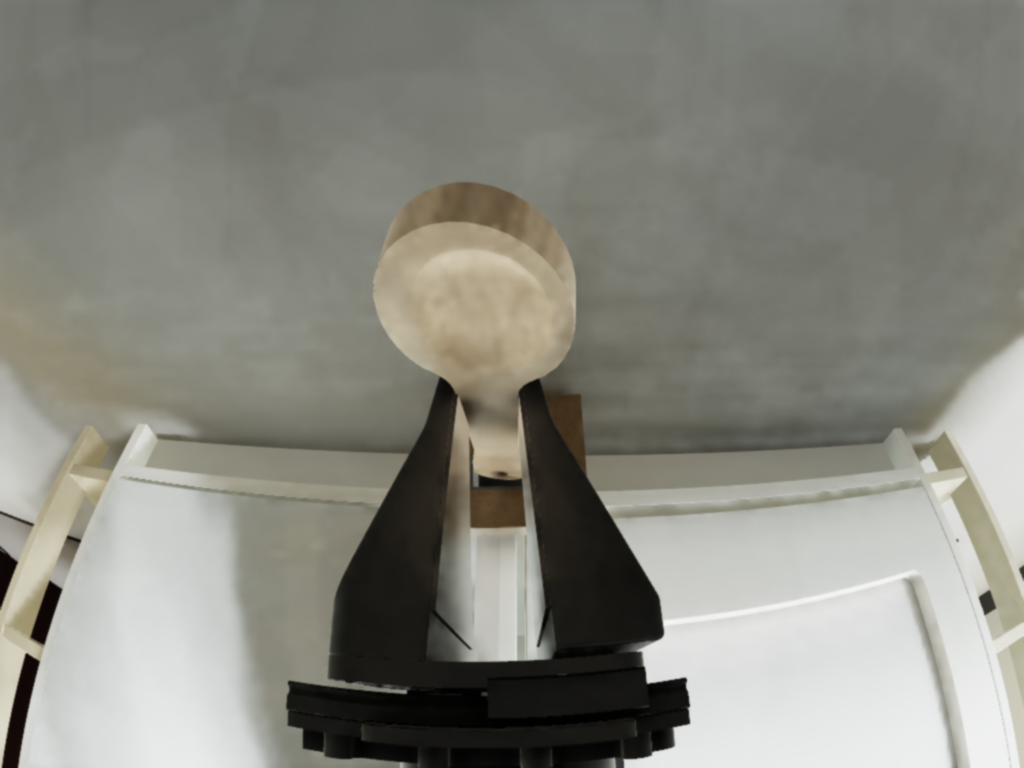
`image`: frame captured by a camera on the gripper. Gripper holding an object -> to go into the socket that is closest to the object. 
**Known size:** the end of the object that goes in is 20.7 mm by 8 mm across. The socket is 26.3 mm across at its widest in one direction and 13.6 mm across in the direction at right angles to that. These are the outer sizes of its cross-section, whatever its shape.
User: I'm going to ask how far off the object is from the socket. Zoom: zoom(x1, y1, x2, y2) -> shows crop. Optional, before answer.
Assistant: zoom(440, 400, 560, 520)
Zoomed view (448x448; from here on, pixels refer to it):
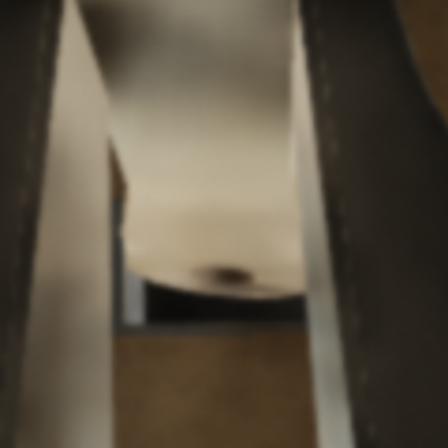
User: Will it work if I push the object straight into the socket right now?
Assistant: Not yet. Turn the object 6° counterclockwise, as seen from its rear end. Then guide it straight in.
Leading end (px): (230, 262)
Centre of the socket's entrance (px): (237, 264)
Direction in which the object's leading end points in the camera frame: [0.02, 0.41, 0.91]
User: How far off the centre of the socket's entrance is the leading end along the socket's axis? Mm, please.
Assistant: Unclear when looking along the axis: about 0 to 16 mm. A side view would help.
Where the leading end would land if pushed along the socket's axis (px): (232, 271)
